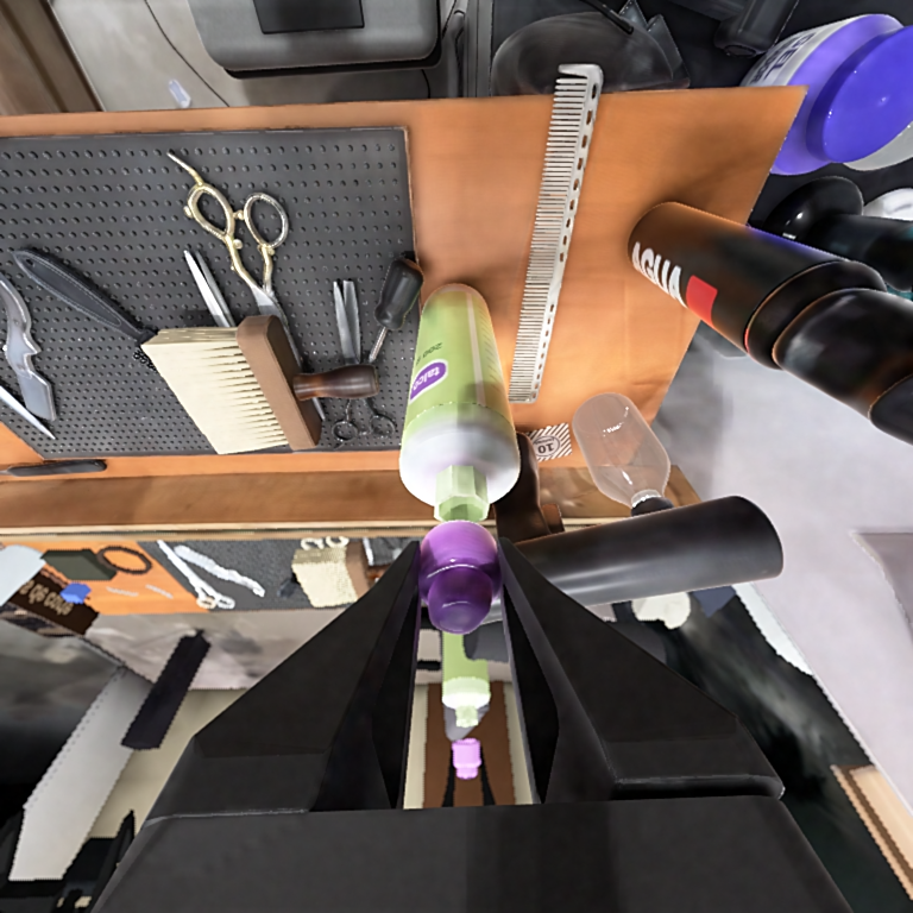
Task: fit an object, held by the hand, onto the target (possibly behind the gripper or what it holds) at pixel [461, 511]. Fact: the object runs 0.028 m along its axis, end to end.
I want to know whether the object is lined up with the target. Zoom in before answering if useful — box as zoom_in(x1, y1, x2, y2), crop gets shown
zoom_in(300, 440, 550, 690)
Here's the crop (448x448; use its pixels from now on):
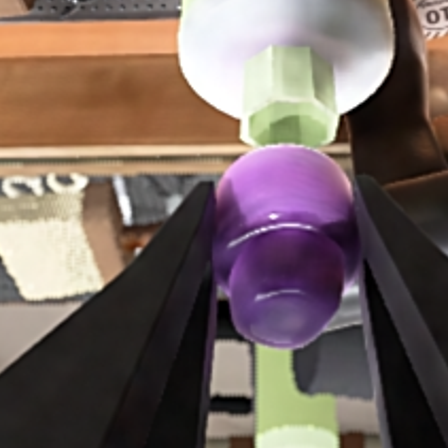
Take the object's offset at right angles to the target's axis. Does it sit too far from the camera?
Yes.
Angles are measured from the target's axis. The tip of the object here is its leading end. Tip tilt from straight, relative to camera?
17° away from the camera.
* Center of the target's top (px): [288, 128]
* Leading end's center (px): [283, 197]
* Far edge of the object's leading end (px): [285, 247]
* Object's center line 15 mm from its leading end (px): [286, 254]
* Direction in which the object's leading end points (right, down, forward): [-0.03, -0.45, 0.89]
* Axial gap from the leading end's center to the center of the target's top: 15.9 mm
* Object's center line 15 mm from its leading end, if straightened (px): [285, 269]
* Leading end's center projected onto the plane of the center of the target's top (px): [282, 132]
